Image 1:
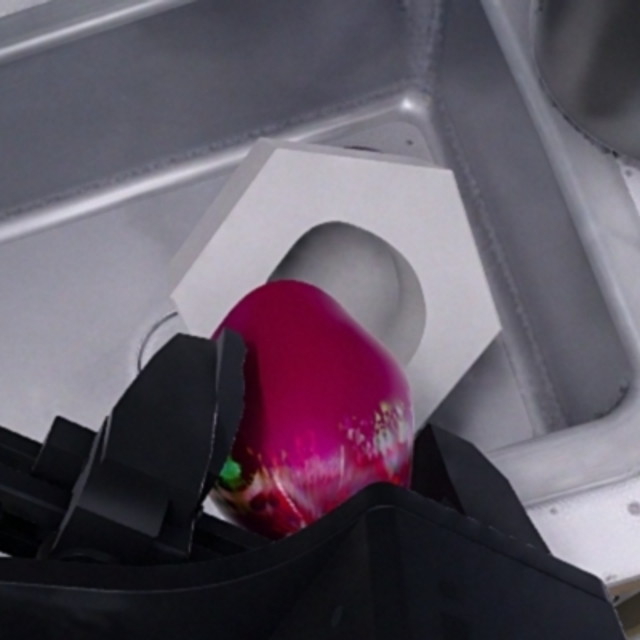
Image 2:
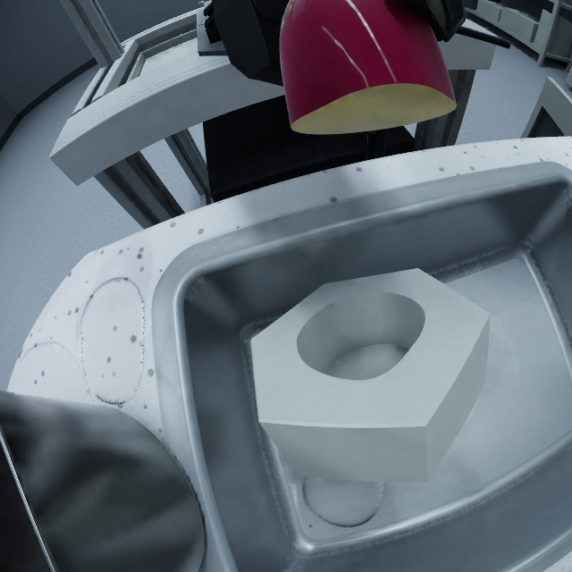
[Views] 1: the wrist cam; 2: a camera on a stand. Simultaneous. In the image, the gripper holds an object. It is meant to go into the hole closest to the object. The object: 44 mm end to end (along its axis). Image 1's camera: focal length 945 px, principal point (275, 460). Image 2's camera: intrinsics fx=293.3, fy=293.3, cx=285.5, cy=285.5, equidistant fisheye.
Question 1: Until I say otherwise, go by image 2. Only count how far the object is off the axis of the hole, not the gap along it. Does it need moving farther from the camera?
Yes.
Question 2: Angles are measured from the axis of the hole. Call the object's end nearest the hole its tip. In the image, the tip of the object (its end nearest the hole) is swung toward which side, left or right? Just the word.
left
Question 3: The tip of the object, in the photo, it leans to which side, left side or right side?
left
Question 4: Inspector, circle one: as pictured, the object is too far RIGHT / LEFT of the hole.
Right
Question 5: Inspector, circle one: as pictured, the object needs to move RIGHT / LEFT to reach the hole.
Left
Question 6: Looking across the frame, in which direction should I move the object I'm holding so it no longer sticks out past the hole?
To the left.
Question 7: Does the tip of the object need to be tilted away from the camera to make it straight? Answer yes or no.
yes
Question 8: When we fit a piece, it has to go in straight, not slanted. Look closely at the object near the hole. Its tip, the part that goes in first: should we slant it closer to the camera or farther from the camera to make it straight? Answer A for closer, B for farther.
B
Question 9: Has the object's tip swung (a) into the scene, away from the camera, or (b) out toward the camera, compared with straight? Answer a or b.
b
